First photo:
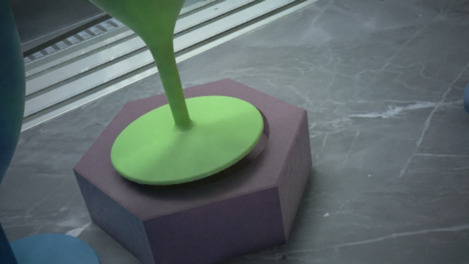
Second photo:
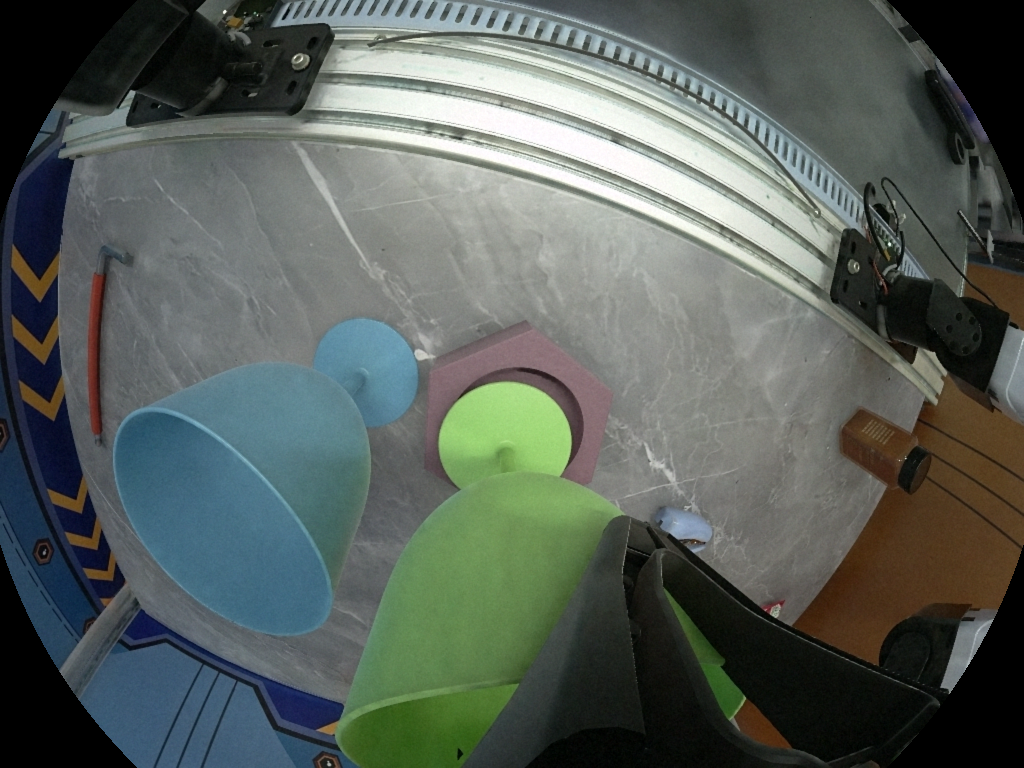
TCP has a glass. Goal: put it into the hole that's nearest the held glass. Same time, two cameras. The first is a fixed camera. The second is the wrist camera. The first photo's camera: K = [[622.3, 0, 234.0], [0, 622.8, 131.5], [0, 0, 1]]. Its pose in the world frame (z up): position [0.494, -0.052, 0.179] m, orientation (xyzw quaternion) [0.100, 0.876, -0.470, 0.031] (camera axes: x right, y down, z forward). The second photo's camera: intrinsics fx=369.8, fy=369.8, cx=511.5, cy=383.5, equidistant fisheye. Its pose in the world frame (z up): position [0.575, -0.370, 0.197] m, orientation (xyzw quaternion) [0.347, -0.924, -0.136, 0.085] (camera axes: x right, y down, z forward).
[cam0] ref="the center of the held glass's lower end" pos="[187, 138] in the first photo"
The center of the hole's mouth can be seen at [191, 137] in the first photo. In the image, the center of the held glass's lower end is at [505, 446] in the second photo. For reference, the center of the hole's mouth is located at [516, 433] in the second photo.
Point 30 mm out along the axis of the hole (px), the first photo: [179, 86]
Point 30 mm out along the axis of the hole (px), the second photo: [521, 459]
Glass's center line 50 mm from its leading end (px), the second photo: [511, 491]
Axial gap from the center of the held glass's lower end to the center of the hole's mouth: 6 mm
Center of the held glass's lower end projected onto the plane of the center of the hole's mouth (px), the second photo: [504, 441]
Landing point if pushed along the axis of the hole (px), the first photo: [189, 147]
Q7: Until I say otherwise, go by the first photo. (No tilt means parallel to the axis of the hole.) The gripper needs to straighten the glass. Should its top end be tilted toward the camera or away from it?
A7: toward
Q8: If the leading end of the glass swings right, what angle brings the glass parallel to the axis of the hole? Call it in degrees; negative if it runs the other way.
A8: -2.5
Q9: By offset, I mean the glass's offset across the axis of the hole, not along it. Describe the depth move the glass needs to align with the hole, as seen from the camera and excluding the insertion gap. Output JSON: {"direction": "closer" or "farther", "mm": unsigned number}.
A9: {"direction": "farther", "mm": 8}
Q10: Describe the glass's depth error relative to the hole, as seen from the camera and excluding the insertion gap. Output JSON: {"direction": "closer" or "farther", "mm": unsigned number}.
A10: {"direction": "closer", "mm": 8}
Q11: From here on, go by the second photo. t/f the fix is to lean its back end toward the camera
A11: false
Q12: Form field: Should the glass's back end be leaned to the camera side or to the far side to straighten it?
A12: The back end should be leaned 4.3° to the far side.
